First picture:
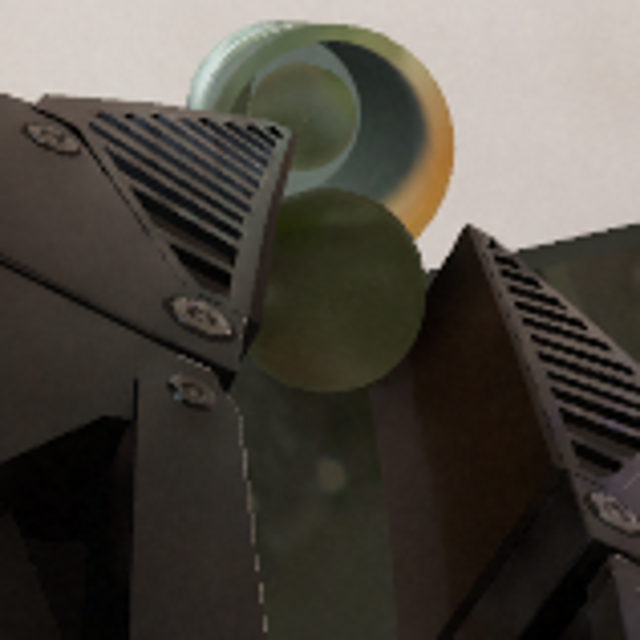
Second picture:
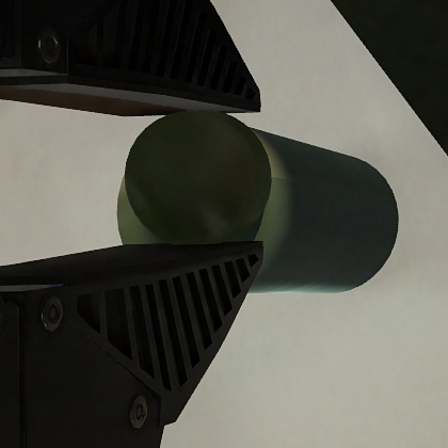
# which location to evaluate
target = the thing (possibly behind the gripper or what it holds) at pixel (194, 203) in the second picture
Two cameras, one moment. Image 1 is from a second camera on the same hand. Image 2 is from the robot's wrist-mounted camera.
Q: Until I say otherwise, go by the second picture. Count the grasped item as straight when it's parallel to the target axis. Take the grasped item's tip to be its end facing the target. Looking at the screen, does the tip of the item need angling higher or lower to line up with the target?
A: Lower
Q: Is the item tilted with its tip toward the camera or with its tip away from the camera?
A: It's tilted 10° with its tip away from the camera.
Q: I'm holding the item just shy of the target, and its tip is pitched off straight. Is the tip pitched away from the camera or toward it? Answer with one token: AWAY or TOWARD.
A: AWAY
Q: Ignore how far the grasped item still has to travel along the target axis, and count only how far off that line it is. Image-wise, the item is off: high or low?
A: High
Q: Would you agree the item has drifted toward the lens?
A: Yes
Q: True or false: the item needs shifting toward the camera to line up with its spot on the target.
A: False
